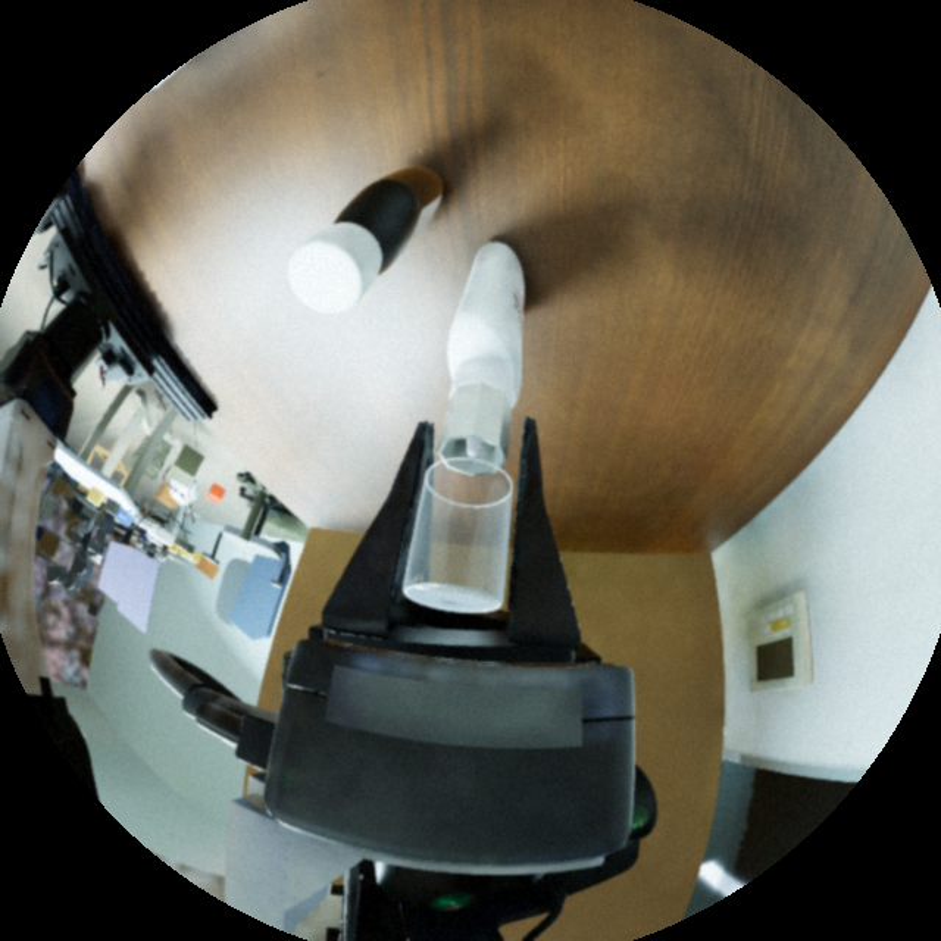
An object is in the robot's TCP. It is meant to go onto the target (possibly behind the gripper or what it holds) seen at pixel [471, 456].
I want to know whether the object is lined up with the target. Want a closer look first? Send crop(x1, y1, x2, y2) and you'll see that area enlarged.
crop(340, 370, 620, 650)
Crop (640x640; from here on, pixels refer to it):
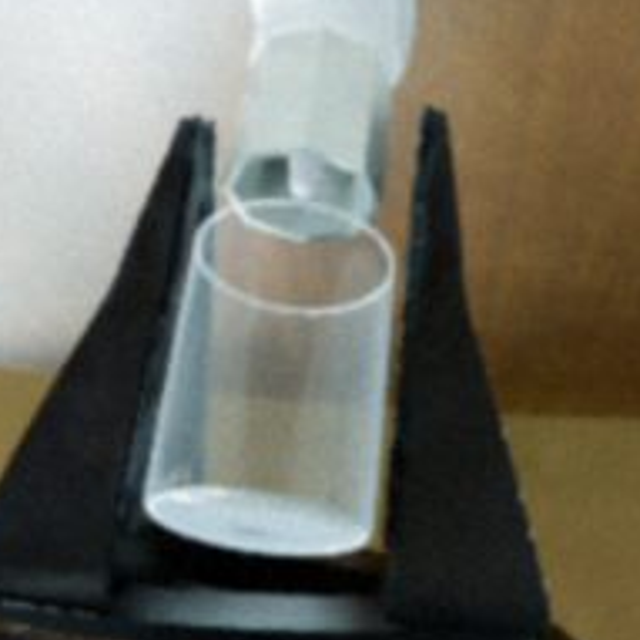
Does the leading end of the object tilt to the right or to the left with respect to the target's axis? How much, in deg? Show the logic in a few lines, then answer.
Leading end at [294, 260]
30 mm back along its center line: [268, 446]
If it were straight, that would be at [264, 448]
The difference has a component of 2.8 px to the right
At about 7.4 px/mm, that's 2.8 / 7.4 = 0.4 mm
Its back end leans asin(0.4 / 30) = 1° that way, so its leading end points to the left
Answer: 1° left
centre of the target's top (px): [300, 198]
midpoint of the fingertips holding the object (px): [311, 135]
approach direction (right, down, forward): [0.13, -0.83, 0.54]
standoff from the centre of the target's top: 10.0 mm
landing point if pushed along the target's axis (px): [302, 206]
